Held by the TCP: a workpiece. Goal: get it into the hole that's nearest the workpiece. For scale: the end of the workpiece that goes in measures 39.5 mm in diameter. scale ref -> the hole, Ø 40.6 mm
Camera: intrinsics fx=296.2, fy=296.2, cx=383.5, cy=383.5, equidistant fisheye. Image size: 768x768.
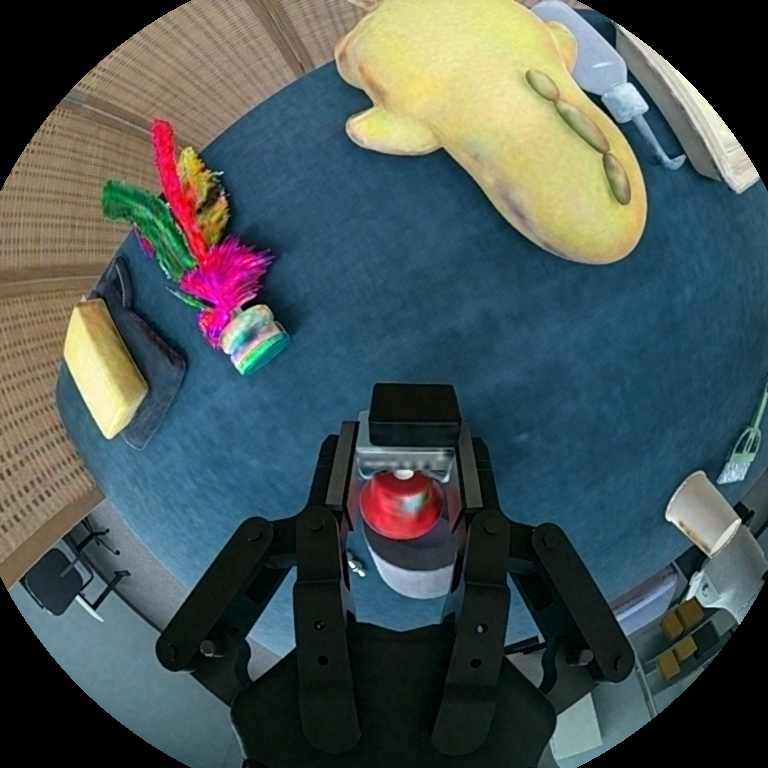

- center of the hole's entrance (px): (423, 515)
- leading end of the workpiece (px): (401, 505)
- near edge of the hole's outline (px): (427, 548)
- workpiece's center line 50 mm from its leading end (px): (405, 430)
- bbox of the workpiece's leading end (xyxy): [361, 474, 441, 540]
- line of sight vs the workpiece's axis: 33°
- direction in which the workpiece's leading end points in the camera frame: [0.01, 0.83, 0.55]
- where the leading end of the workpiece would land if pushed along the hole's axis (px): (404, 524)
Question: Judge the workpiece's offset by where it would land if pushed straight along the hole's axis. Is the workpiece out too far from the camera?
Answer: No
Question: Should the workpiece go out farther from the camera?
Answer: Yes
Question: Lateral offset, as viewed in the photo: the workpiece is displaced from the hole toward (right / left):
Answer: Left
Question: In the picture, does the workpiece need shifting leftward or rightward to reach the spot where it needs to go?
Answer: It needs shifting rightward.
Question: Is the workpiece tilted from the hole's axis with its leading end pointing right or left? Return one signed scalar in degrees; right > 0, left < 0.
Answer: -7
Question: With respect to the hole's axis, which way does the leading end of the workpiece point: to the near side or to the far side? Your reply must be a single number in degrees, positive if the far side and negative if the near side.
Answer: 1
